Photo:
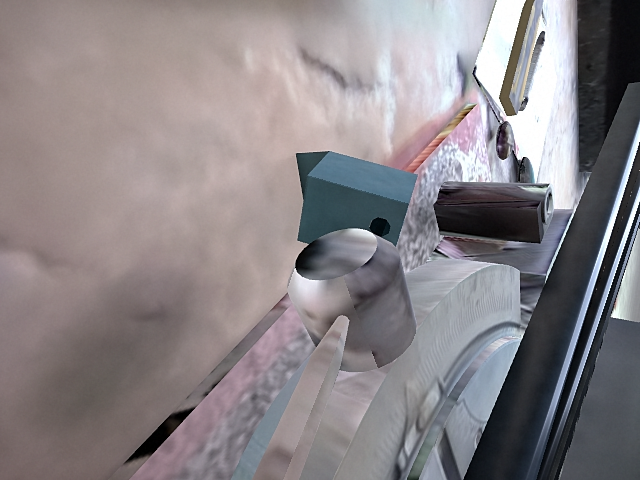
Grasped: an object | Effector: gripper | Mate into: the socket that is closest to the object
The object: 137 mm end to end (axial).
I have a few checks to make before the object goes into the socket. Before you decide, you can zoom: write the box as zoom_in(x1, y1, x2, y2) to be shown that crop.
zoom_in(230, 180, 480, 430)
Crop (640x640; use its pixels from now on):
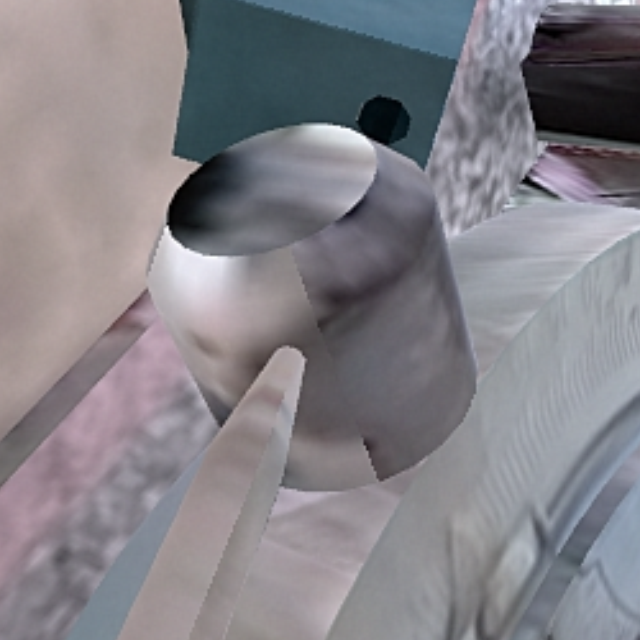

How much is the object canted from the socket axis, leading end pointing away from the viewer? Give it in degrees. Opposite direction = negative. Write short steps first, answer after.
If it were straight, the object would be seen about 42° from end-on
It's seen about 38° from end-on
Its rear end leans 42 - 38 = 4° toward the viewer, so its leading end points away from the viewer
So: 4

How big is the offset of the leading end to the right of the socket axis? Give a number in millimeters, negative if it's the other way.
0.3

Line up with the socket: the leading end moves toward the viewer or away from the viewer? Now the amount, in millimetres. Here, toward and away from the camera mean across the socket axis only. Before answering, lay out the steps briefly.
Leading end at (290, 359), socket at (383, 120)
Gap along the axis ≈ 70.3 mm
Pushed straight in, it lands at (390, 108)
Its miss has a component of 13.6 px toward the viewer
Scale that way ≈ 5.01 px/mm
Offset = 13.6 / 5.01 = 2.7 mm
So: away, 2.7 mm

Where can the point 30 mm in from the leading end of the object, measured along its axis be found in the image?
(217, 532)

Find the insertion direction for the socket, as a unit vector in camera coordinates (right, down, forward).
[0.30, -0.47, 0.83]

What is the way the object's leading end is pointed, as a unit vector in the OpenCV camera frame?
[0.29, -0.41, 0.87]

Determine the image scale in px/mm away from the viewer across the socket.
5.0

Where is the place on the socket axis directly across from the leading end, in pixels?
(281, 374)
